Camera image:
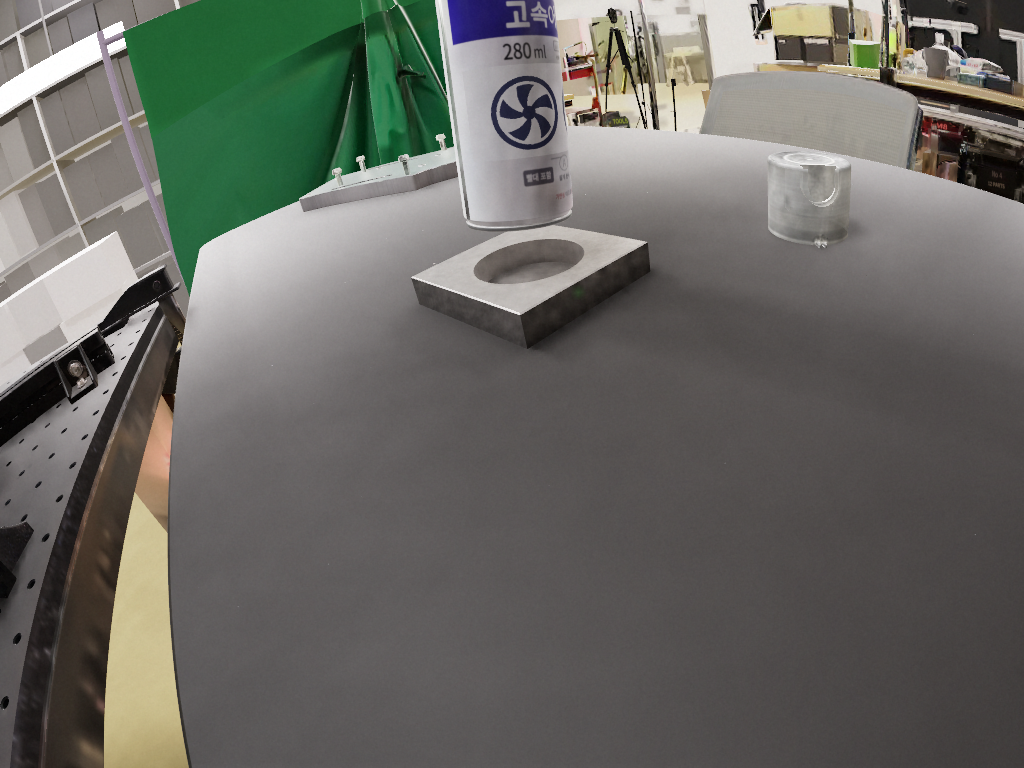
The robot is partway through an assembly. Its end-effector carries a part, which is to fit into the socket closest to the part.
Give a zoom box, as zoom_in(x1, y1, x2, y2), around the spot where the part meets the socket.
zoom_in(330, 0, 710, 380)
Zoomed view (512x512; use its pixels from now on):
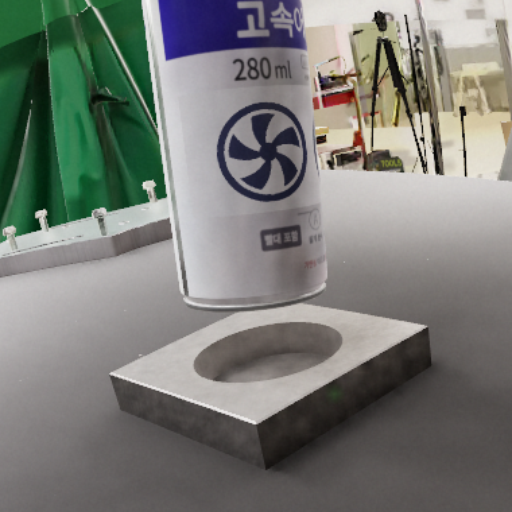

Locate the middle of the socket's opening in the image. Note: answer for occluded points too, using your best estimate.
(267, 349)

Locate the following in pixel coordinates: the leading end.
(255, 294)

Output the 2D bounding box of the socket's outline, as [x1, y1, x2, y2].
[193, 322, 342, 382]

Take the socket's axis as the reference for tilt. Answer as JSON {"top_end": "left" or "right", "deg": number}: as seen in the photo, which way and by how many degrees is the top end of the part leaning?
{"top_end": "right", "deg": 5}

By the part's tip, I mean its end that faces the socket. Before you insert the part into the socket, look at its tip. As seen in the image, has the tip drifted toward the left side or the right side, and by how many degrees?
The left side, 5 degrees

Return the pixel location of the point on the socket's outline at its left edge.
(193, 364)

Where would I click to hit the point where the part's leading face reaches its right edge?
(325, 287)

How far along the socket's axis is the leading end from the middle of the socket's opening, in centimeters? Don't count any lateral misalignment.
2.5 cm

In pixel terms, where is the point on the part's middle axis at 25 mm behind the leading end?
(248, 235)

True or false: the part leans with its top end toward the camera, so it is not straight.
False

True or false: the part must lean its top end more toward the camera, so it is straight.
True

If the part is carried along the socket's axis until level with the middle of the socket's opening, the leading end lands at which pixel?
(266, 349)

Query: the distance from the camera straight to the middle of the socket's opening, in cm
29.9 cm
